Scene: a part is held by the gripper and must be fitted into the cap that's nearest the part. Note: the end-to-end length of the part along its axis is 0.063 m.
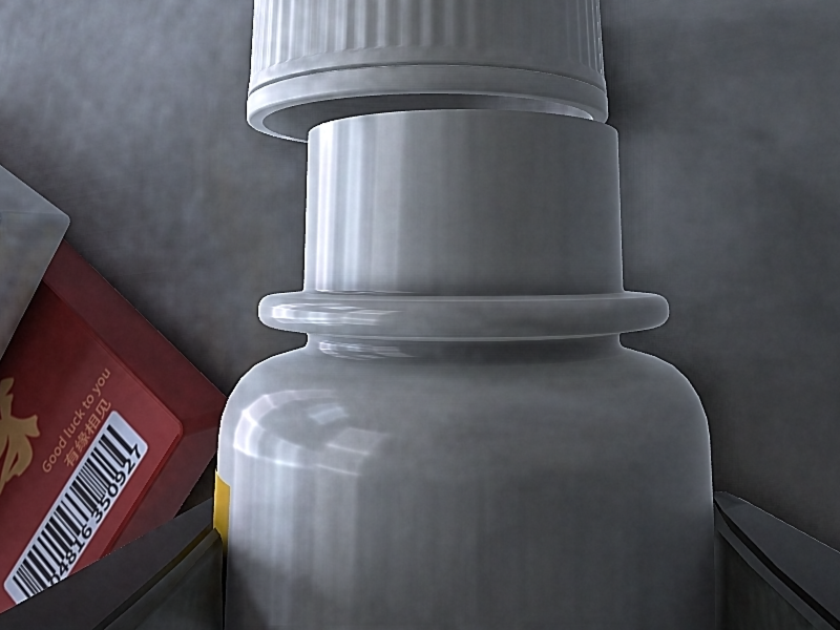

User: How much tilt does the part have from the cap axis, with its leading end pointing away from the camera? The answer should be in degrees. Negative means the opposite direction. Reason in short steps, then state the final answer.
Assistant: Leading end at (462, 137)
30 mm back along its center line: (463, 531)
If it were straight, that would be at (468, 530)
The difference has a component of 0.7 px nearer to the camera
At about 4.21 px/mm, that's 0.7 / 4.21 = 0.2 mm
Its back end leans asin(0.2 / 30) = 0° that way
=> 0
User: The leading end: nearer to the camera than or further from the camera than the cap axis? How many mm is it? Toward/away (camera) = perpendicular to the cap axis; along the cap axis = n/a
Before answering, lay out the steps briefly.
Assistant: Leading end at (462, 137), cap at (429, 126)
Gap along the axis ≈ 2.4 mm
Pushed straight in, it lands at (462, 109)
Its miss has a component of 16.7 px nearer to the camera
Scale that way ≈ 1.99 px/mm
Offset = 16.7 / 1.99 = 8.4 mm
=> Nearer, 8.4 mm
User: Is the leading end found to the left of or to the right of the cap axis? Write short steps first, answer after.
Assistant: Leading end at (462, 137), cap at (429, 126)
Gap along the axis ≈ 2.4 mm
Pushed straight in, it lands at (462, 109)
Its miss has a component of 33.4 px to the right
Scale that way ≈ 11.51 px/mm
Offset = 33.4 / 11.51 = 2.9 mm
=> Right
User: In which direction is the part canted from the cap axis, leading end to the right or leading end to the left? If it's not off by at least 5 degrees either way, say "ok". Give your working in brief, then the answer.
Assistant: Leading end at (462, 137)
30 mm back along its center line: (463, 531)
If it were straight, that would be at (468, 530)
The difference has a component of 4.4 px to the left
At about 13.24 px/mm, that's 4.4 / 13.24 = 0.3 mm
Its back end leans asin(0.3 / 30) = 1° that way, so its leading end points to the right
=> ok
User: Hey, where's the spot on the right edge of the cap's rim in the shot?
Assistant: (591, 124)
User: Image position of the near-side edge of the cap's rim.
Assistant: (424, 93)
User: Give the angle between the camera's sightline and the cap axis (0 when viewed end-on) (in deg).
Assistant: 81 degrees
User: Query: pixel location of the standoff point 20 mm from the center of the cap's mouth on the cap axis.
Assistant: (430, 350)
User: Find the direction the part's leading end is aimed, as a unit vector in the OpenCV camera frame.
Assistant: [0.00, -0.99, 0.17]
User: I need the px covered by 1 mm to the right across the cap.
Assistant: 10.9
